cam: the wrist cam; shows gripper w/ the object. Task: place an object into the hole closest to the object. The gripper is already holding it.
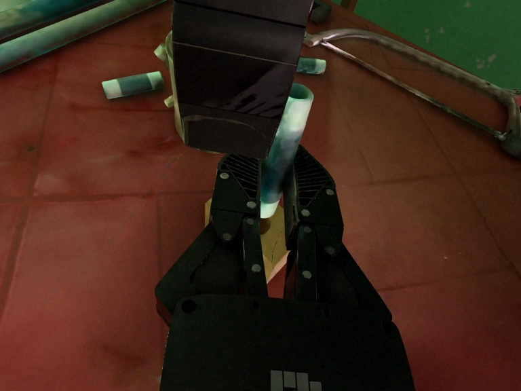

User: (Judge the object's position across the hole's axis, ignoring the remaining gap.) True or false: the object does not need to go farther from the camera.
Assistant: False

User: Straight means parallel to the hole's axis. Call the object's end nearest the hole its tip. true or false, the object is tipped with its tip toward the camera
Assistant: true

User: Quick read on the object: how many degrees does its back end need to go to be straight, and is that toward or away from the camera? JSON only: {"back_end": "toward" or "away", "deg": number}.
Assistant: {"back_end": "toward", "deg": 10}

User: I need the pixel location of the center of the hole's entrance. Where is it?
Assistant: (257, 222)

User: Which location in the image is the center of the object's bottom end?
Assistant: (261, 208)

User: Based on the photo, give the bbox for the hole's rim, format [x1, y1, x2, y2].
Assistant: [243, 210, 270, 235]

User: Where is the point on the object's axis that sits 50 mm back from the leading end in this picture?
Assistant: (277, 154)

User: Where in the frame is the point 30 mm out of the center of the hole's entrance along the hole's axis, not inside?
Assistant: (262, 203)

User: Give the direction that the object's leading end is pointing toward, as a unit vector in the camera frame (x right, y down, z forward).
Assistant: [-0.18, 0.68, 0.71]

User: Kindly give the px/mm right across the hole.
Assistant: 1.2

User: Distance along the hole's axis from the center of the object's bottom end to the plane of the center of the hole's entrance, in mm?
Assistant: 33.7 mm

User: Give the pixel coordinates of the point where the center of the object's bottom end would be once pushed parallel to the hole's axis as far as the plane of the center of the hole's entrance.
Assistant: (255, 229)

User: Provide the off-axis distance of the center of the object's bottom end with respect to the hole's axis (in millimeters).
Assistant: 6.4 mm
